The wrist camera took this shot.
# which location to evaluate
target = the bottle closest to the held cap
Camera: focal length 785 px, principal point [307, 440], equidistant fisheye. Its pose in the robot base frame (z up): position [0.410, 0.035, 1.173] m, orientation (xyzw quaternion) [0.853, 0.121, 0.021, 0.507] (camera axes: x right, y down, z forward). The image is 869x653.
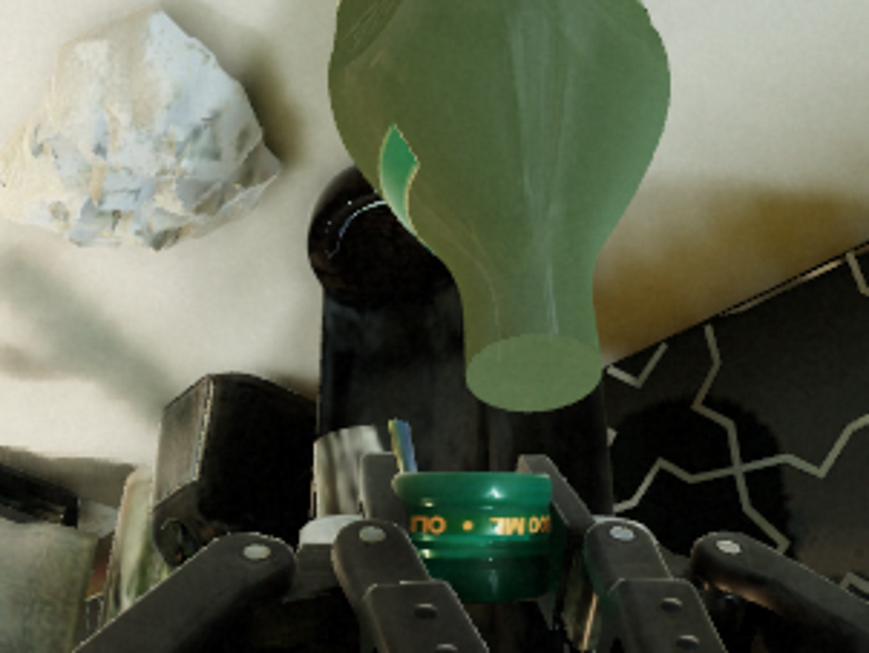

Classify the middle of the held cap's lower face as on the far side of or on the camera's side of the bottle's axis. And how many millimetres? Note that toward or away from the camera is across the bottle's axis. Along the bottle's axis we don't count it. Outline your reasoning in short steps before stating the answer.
Leading end at [472, 473], bottle at [534, 375]
Gap along the axis ≈ 10.9 mm
Pushed straight on, it lands at [471, 424]
Its miss has a component of 46.5 px away from the camera
Scale that way ≈ 2.79 px/mm
Offset = 46.5 / 2.79 = 16.7 mm
Answer: Far side, 16.7 mm

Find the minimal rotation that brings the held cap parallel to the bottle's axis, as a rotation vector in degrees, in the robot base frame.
[-25, -9, 0]

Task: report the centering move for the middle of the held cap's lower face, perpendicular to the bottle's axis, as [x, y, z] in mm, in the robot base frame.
[3.6, 20.5, 0.0]

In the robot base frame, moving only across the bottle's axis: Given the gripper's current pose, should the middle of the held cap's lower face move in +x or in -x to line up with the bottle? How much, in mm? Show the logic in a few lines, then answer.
Move right ≈ 12.5 mm, along [0.89, 0.45, 0.00]
Move away from the camera ≈ -16.7 mm, along [0.45, -0.89, 0.00]
x: 12.5 × 0.89 + -16.7 × 0.45 = 3.6 mm
Answer: +x, 3.6 mm

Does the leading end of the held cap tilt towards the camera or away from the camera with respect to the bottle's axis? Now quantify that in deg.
Towards, 26°

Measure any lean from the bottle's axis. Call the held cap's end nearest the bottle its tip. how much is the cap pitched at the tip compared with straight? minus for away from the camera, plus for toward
+26°
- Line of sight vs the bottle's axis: 56°
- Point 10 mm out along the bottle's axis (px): [537, 422]
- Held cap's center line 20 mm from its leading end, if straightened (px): [472, 570]
